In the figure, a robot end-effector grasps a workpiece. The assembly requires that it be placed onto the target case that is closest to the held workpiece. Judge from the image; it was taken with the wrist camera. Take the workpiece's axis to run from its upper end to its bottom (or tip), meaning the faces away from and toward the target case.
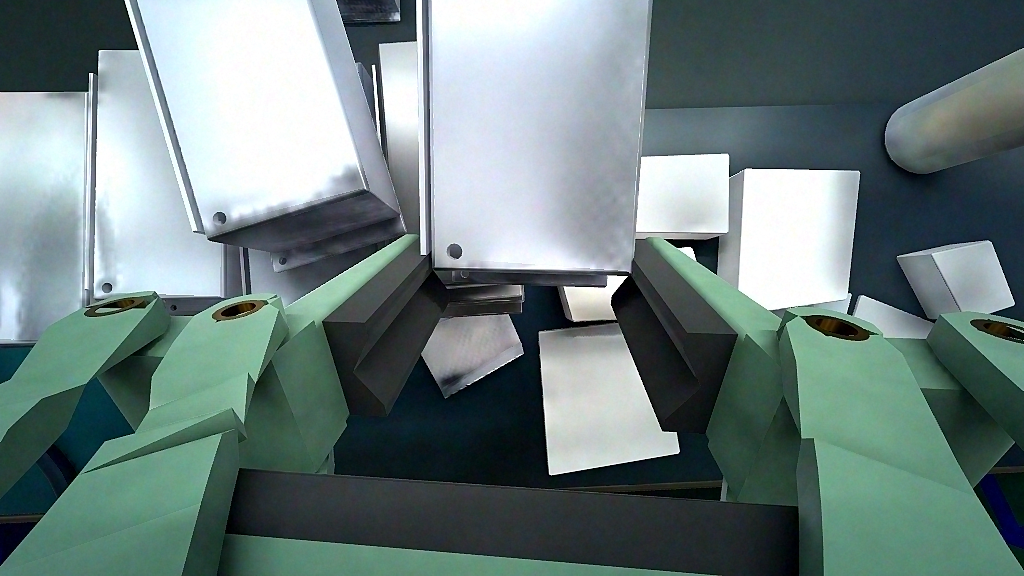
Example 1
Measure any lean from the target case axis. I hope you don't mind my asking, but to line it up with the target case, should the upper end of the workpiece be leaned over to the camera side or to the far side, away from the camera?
Far side
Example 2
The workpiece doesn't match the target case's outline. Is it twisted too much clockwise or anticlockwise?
clockwise
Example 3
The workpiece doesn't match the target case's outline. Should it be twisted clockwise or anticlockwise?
anticlockwise
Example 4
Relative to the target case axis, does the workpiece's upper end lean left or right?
Left
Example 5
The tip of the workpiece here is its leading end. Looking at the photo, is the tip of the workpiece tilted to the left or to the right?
To the right.
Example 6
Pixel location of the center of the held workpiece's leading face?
(532, 116)
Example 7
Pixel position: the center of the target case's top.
(449, 160)
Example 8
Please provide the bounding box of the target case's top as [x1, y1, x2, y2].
[375, 32, 524, 291]
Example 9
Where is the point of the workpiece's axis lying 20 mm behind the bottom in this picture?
(531, 88)
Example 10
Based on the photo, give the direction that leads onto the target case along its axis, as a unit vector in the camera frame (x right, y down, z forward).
[-0.02, 0.02, 1.00]
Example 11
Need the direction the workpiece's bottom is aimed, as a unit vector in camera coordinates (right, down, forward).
[0.08, -0.14, 0.99]
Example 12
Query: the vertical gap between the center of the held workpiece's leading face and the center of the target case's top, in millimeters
25.1
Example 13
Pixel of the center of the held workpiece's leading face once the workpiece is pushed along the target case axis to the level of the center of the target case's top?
(527, 150)
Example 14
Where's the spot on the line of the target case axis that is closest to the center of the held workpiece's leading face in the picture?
(436, 128)
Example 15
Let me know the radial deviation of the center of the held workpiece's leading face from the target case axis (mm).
31.5
